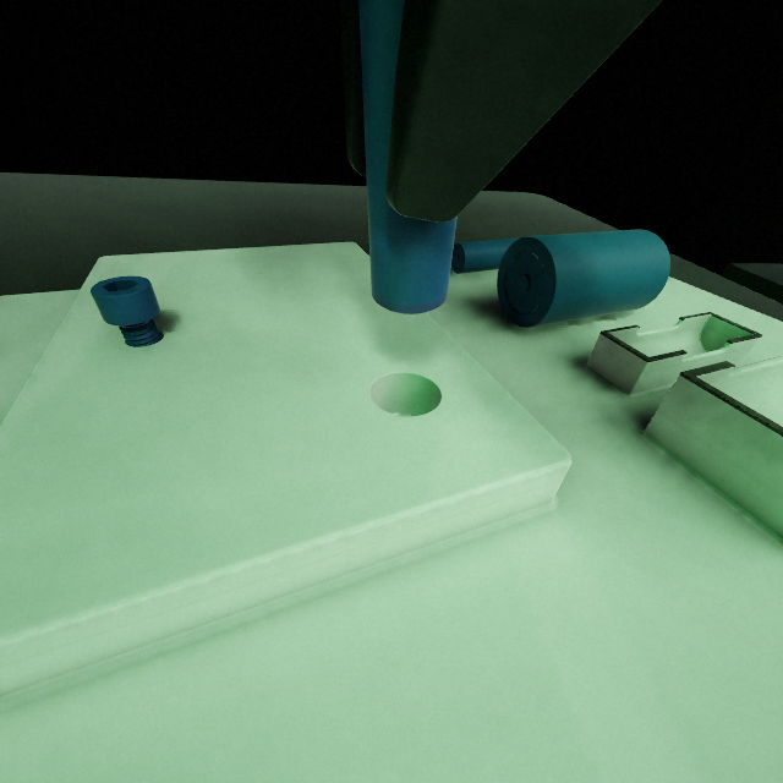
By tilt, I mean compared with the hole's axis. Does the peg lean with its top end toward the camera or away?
toward

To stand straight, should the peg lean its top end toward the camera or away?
away

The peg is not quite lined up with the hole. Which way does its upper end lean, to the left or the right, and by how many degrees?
To the left, 2°

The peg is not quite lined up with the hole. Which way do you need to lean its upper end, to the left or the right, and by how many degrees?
To the right, 2°

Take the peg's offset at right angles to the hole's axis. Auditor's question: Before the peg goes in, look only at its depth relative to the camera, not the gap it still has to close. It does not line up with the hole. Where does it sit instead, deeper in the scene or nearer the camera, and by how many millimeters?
Deeper in the scene, 5.0 mm

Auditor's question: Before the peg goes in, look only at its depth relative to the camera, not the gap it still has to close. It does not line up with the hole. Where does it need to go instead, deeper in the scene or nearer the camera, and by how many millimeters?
Nearer the camera, 5.0 mm

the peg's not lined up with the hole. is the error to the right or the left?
to the left

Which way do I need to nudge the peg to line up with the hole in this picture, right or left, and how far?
Right, 1.2 mm
